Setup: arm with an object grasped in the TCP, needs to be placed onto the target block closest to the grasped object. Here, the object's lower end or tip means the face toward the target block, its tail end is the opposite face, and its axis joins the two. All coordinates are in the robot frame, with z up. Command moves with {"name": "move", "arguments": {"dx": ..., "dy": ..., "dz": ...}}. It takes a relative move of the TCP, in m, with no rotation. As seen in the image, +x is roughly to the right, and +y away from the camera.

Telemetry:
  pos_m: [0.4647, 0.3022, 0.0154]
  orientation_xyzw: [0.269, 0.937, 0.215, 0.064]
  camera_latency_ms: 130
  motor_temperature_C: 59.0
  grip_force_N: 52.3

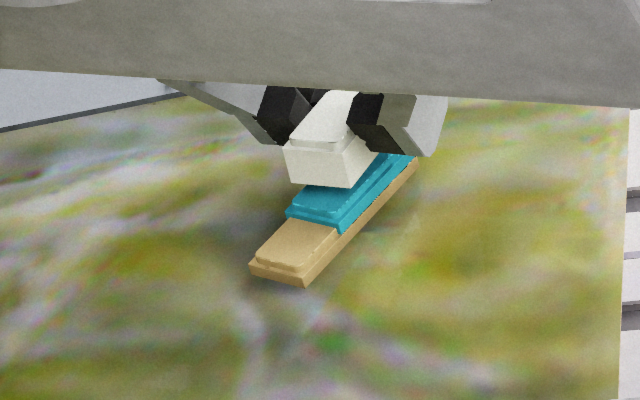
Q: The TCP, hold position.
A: {"name": "move", "arguments": {"dx": 0.0000, "dy": 0.0000, "dz": 0.0000}}

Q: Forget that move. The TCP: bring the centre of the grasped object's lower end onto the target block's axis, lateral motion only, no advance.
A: {"name": "move", "arguments": {"dx": 0.0001, "dy": 0.0000, "dz": 0.0000}}
